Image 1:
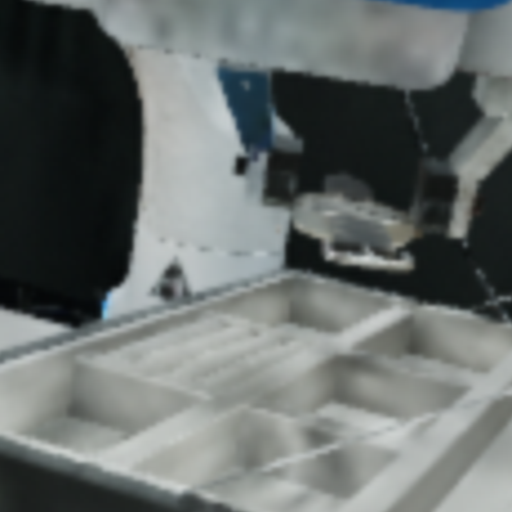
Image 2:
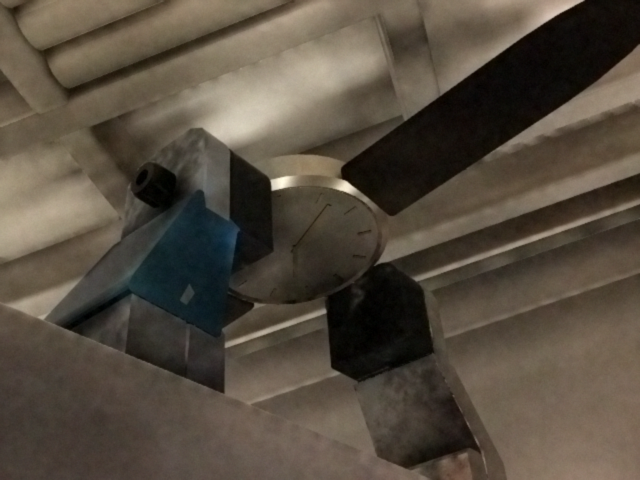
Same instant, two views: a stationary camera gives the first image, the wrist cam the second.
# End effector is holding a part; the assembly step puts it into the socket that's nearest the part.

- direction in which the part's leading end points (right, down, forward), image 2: [-0.17, -0.74, 0.65]
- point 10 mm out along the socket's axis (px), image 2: [274, 170]
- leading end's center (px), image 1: [350, 235]
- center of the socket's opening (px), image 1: [373, 390]
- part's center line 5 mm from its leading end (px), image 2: [292, 238]
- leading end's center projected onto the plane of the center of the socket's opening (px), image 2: [259, 86]
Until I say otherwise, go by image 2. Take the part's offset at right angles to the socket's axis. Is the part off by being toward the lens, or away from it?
Toward the lens, 16.5 mm.
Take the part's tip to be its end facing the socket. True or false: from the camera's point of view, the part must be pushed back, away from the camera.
True
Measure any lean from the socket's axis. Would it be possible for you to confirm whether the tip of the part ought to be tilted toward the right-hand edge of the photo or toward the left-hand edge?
It ought to be tilted toward the left-hand edge.
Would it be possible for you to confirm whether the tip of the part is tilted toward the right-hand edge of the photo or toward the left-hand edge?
It is tilted toward the right-hand edge.
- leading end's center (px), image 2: [289, 218]
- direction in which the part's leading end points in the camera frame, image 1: [-0.16, 0.95, 0.27]
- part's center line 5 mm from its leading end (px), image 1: [353, 217]
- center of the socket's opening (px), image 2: [268, 142]
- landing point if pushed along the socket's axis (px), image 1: [325, 373]
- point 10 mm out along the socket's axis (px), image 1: [379, 356]
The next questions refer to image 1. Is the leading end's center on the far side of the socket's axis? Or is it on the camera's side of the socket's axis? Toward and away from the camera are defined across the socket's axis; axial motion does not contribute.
far side
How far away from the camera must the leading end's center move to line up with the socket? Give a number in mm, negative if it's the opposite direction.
-8.1
